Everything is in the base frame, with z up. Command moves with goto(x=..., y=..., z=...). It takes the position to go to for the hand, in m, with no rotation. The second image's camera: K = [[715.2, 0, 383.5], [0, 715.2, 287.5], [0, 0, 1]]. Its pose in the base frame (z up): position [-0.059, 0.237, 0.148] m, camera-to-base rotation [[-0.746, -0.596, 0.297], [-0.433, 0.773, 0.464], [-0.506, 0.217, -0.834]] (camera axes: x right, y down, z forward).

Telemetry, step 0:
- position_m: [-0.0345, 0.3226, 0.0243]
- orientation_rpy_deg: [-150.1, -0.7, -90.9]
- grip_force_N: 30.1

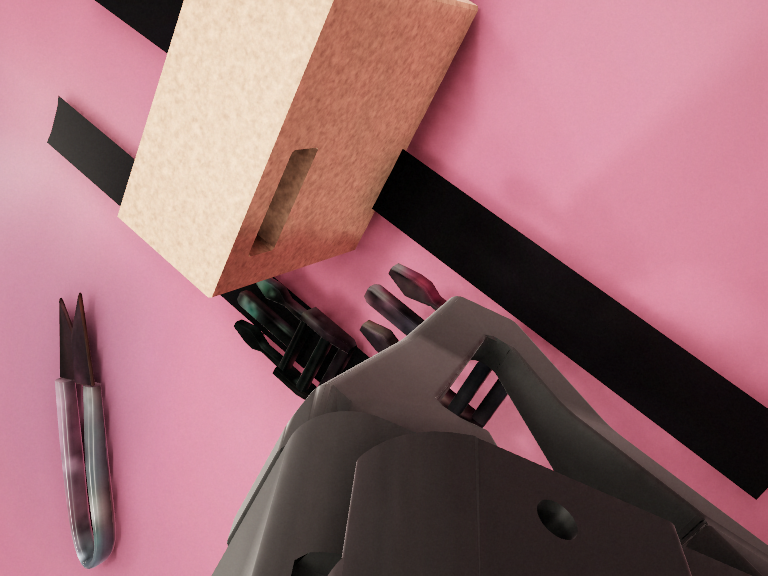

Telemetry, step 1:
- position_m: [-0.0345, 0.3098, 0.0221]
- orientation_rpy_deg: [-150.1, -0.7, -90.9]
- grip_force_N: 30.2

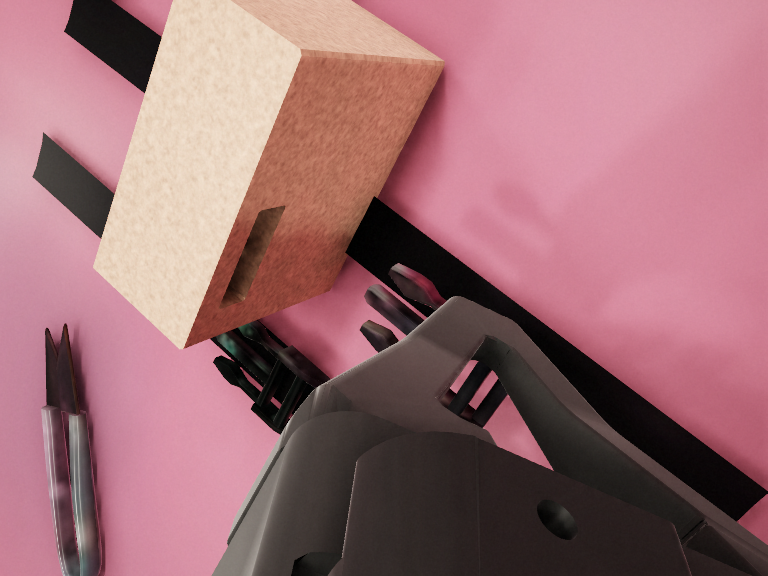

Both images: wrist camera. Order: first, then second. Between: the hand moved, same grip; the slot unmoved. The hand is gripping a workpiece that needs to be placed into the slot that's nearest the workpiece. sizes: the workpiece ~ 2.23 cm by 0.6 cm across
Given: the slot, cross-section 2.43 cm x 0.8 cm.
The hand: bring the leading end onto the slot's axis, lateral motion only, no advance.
goto(x=-0.0345, y=0.3104, z=0.0406)
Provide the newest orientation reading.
[-150.1, -0.7, -90.9]
